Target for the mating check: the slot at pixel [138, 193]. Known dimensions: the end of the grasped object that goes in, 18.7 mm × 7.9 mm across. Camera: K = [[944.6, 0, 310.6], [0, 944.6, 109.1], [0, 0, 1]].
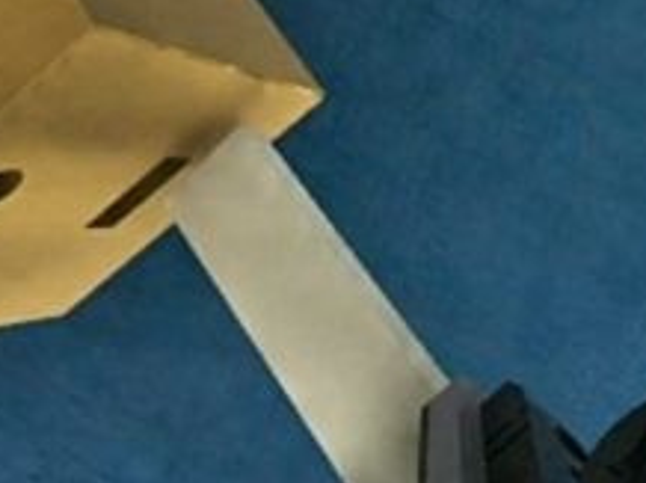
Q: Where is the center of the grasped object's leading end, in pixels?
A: [213, 167]
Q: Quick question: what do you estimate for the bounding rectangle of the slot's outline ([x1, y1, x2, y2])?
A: [82, 156, 193, 228]
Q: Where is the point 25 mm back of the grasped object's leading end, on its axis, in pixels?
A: [294, 284]
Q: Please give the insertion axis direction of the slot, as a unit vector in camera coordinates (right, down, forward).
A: [-0.55, -0.78, 0.30]
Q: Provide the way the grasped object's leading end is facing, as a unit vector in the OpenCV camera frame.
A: [-0.55, -0.70, 0.45]
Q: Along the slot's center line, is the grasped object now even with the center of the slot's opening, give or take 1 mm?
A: No
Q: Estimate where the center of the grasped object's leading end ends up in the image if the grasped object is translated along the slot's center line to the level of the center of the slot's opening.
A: [196, 142]
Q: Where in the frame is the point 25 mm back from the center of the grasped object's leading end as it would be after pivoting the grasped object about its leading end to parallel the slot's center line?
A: [295, 292]
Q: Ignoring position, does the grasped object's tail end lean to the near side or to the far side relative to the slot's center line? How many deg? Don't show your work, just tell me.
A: 10 deg to the near side
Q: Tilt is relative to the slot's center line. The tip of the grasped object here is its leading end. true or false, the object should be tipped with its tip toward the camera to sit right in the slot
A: true
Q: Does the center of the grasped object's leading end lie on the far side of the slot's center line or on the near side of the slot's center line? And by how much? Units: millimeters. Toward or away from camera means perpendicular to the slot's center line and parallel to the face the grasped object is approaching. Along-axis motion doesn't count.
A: 6.4 mm to the near side
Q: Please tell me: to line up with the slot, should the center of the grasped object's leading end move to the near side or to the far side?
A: Far side
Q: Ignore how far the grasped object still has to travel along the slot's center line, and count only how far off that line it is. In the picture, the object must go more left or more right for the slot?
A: More left
